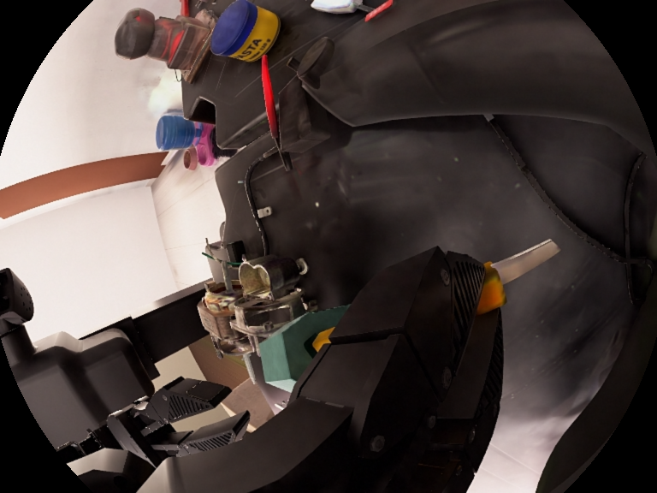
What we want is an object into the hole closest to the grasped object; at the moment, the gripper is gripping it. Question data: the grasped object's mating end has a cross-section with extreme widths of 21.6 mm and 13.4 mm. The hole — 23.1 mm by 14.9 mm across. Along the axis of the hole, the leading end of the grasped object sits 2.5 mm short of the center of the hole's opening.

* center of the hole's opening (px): (318, 351)
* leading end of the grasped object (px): (322, 350)
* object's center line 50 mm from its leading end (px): (391, 329)
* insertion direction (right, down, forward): [-0.61, 0.51, 0.60]
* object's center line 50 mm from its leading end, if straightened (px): (381, 329)
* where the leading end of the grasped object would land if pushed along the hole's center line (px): (320, 350)
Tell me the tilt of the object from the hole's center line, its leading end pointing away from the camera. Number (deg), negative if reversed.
-13
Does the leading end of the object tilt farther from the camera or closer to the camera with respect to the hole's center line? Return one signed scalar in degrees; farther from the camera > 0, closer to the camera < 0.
-13
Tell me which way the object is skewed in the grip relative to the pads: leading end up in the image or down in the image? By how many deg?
0°
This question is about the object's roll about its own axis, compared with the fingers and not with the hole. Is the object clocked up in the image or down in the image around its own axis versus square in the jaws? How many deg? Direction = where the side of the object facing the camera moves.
down, 7°
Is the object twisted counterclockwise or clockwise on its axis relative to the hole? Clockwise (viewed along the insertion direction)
counterclockwise
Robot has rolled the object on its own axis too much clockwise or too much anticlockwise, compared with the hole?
anticlockwise
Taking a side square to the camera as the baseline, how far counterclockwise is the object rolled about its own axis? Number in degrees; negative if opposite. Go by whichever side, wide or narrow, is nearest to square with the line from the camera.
33
